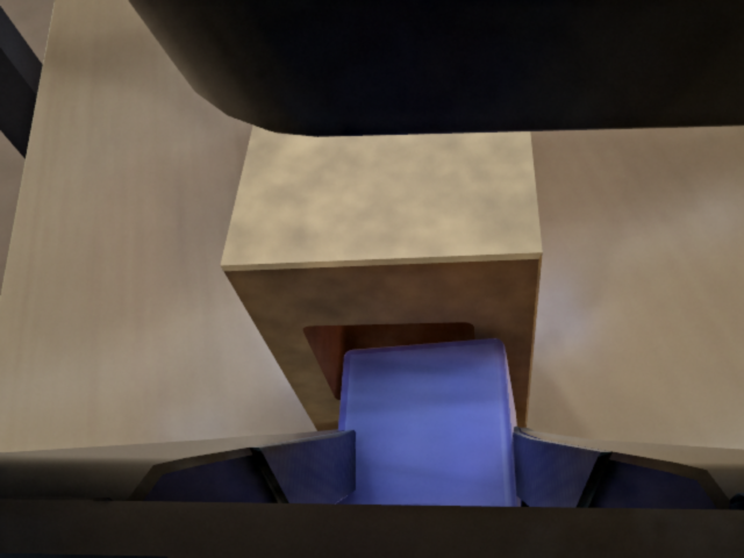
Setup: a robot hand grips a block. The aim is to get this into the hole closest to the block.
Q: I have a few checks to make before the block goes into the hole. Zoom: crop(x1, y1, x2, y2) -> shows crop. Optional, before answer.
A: crop(220, 138, 640, 558)
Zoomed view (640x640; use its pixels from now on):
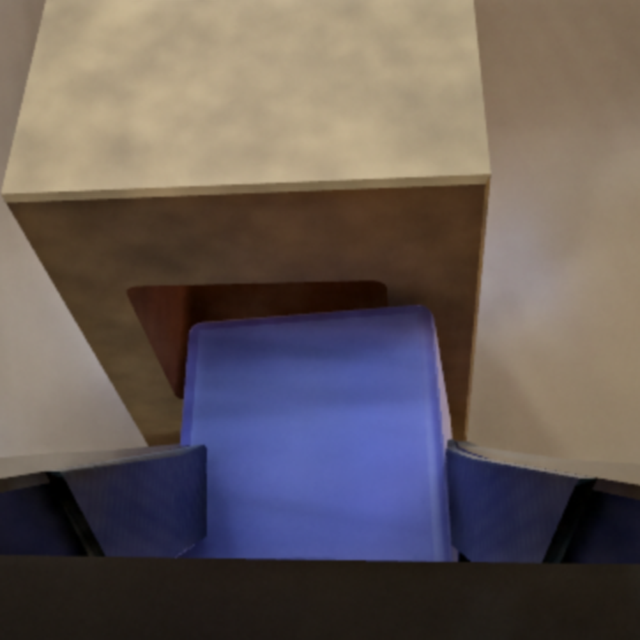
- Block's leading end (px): (327, 368)
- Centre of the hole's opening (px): (269, 347)
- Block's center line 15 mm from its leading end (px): (328, 489)
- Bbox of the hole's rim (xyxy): [122, 280, 393, 400]
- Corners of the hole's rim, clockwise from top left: (122, 286), (386, 280), (393, 398), (177, 400)
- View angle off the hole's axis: 63 degrees
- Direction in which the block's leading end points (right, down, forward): [0.05, -0.81, 0.58]

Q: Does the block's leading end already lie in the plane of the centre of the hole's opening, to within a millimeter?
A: Yes
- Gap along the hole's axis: 0.8 mm
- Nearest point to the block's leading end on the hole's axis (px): (269, 353)
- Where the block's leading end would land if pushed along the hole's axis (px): (327, 361)

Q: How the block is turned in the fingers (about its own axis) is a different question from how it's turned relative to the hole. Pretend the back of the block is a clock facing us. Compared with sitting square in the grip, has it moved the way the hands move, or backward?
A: It has moved backward, 9°.

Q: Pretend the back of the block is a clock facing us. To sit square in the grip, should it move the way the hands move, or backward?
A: It should move the way the hands move, 9°.

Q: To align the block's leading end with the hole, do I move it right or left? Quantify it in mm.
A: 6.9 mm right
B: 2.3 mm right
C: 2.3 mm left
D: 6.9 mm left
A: D

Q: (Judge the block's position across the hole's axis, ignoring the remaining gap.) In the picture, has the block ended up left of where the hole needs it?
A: No

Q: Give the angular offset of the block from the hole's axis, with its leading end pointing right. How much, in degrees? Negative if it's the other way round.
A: -1

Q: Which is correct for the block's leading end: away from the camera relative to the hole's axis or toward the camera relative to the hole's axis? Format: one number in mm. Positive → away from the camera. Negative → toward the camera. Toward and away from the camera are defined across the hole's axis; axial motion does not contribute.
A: 3.3

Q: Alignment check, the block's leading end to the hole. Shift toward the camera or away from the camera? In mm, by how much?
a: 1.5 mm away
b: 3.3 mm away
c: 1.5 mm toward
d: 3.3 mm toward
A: d

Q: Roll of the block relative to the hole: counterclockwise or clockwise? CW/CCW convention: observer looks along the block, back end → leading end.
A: Counterclockwise
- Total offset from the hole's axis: 7.7 mm
